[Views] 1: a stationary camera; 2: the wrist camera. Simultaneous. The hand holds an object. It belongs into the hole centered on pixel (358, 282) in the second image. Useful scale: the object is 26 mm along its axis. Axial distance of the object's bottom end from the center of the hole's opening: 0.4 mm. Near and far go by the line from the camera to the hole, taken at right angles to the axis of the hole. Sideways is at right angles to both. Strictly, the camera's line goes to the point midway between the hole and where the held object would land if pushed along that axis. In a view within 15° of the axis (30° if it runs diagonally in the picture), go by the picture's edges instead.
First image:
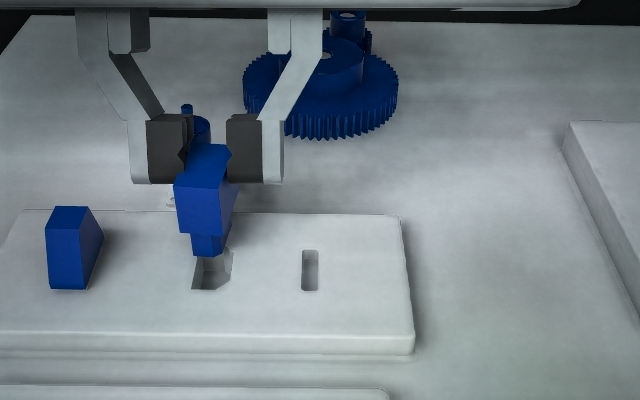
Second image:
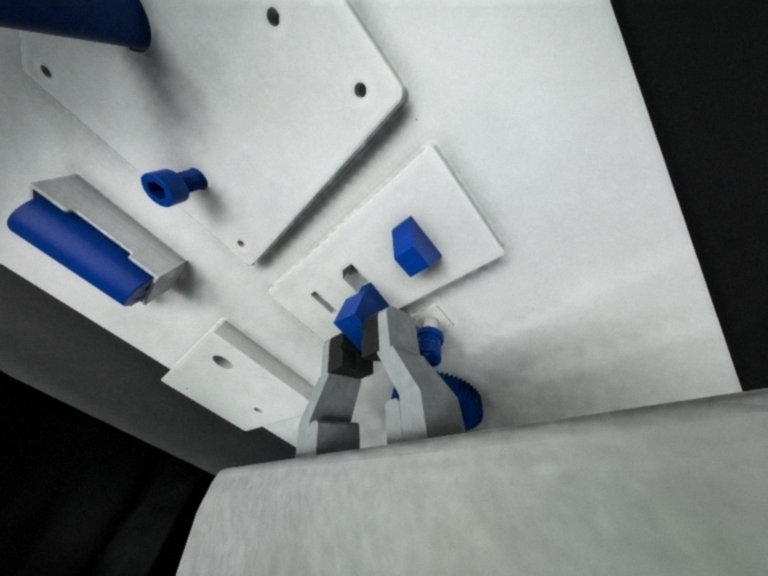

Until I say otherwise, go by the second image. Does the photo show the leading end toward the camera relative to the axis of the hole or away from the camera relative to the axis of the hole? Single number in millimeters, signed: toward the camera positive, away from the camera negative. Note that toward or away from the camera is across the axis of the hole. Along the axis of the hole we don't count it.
-3.8
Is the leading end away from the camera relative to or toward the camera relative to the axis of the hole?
away
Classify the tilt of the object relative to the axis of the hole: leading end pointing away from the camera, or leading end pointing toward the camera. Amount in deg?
away, 0.5°
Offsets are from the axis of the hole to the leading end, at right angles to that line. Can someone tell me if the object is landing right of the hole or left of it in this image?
It's landing right of it.
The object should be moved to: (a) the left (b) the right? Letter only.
a
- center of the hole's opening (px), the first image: [212, 264]
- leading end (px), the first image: [213, 238]
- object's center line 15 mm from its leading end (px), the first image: [209, 197]
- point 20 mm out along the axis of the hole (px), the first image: [206, 209]
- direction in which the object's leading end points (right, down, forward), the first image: [0.00, 0.79, 0.61]
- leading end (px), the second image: [374, 297]
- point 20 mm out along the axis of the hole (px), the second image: [344, 308]
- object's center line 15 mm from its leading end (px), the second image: [366, 317]
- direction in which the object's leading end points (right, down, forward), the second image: [0.21, -0.59, 0.78]
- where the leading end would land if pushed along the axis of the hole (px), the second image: [374, 296]
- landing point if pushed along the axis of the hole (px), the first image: [213, 239]
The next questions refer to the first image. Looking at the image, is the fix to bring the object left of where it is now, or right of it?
The fix is to bring it left.
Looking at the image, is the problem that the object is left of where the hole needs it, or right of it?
It's right of it.
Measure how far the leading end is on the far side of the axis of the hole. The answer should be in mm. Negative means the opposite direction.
10.9
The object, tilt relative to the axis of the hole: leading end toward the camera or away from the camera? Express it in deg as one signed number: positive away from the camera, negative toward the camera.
-0.8
